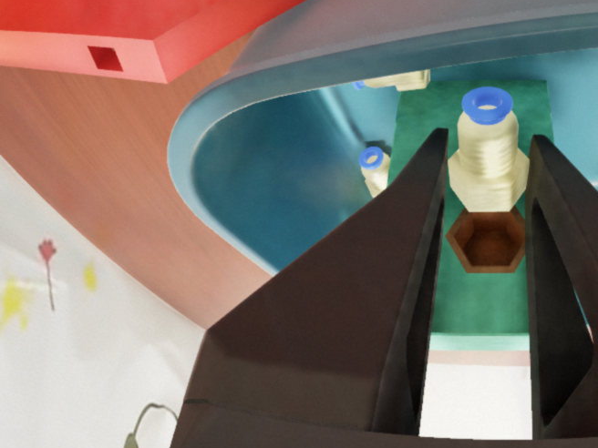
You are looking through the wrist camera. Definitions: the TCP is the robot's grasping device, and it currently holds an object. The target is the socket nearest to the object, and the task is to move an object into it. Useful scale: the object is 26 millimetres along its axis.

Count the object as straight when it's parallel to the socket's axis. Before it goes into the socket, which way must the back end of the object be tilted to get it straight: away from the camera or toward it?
The back end must be tilted 13° toward the camera.

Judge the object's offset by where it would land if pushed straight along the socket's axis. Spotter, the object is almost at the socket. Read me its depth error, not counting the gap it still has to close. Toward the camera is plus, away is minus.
-3.7 mm

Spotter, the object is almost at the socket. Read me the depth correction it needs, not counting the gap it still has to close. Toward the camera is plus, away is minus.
+3.7 mm

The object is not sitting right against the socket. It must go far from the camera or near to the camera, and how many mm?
Near to the camera, by 3.7 mm.
